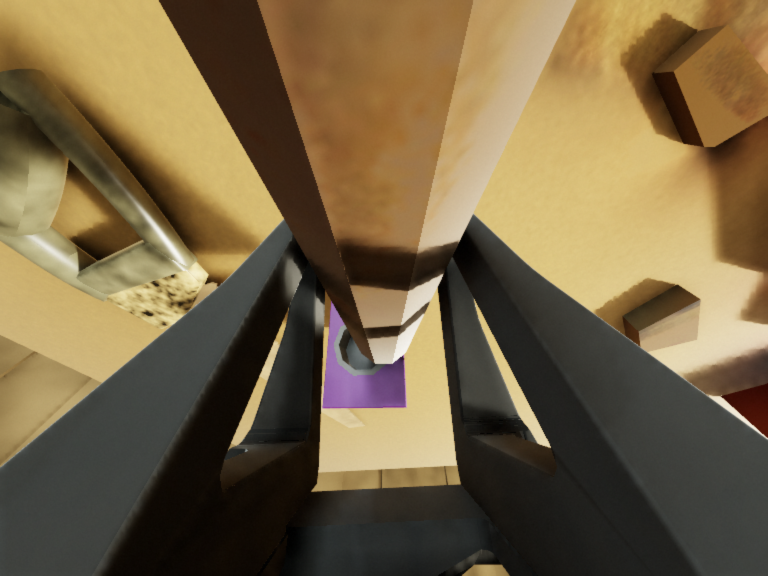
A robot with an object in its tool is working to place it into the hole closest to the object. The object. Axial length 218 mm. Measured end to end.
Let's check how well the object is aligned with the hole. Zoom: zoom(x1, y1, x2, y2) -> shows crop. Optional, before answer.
zoom(290, 220, 480, 410)
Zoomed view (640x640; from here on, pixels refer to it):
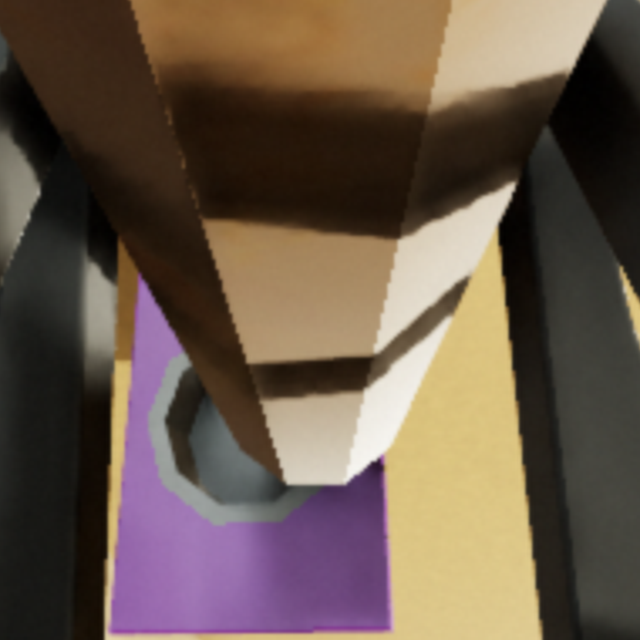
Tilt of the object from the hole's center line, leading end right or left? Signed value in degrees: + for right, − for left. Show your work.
Leading end at [314, 397]
50 mm back along its center line: [311, 319]
If it were straight, that would be at [284, 323]
The difference has a component of 27.3 px right
At about 6.86 px/mm, that's 27.3 / 6.86 = 4.0 mm
Its tail end leans asin(4.0 / 50) = 5° that way, so its leading end points left
Answer: -5
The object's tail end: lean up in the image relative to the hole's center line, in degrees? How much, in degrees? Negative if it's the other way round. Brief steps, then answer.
Leading end at [314, 397]
50 mm back along its center line: [311, 319]
If it were straight, that would be at [284, 323]
The difference has a component of 4.5 px up in the image
At about 6.62 px/mm, that's 4.5 / 6.62 = 0.7 mm
Its tail end leans asin(0.7 / 50) = 1° that way, so its leading end points down in the image
Answer: 1
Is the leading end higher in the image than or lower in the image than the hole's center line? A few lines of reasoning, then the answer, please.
Leading end at [314, 397], hole at [247, 418]
Gap along the axis ≈ 14.9 mm
Pushed straight in, it lands at [320, 411]
Its miss has a component of 5.6 px up in the image
Scale that way ≈ 4.55 px/mm
Offset = 5.6 / 4.55 = 1.2 mm
Answer: Higher
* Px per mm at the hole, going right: 4.4
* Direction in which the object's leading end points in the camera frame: [0.00, 0.42, 0.91]
